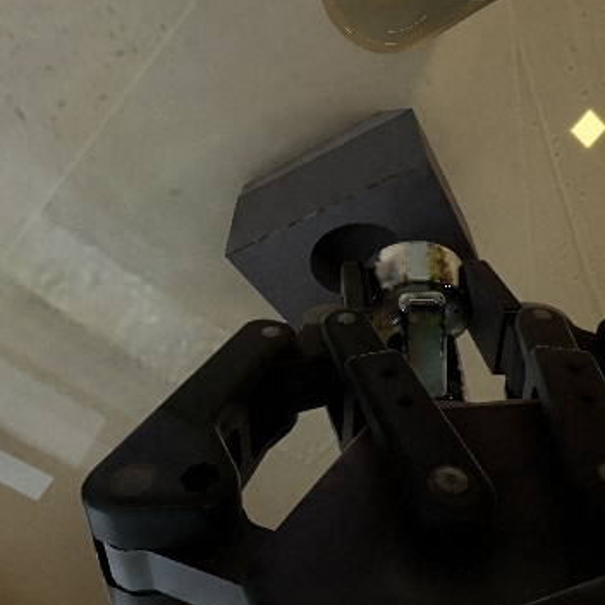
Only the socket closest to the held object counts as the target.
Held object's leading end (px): (411, 277)
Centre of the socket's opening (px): (358, 262)
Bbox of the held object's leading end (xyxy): [359, 239, 464, 310]
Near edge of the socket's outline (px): (351, 223)
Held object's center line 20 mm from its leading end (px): (416, 322)
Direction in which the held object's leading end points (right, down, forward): [0.01, -0.72, 0.69]
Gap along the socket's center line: 15.2 mm
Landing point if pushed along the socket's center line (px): (406, 249)
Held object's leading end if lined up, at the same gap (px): (360, 290)
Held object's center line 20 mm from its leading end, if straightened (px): (419, 319)

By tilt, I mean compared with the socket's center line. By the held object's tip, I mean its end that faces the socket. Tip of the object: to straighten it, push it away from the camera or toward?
Away

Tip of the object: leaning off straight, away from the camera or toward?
Toward

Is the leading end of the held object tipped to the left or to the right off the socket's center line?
Right

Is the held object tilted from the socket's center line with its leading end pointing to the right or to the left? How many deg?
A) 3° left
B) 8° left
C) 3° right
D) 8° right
C

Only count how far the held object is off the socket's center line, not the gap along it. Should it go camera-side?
No.

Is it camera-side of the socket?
Yes.
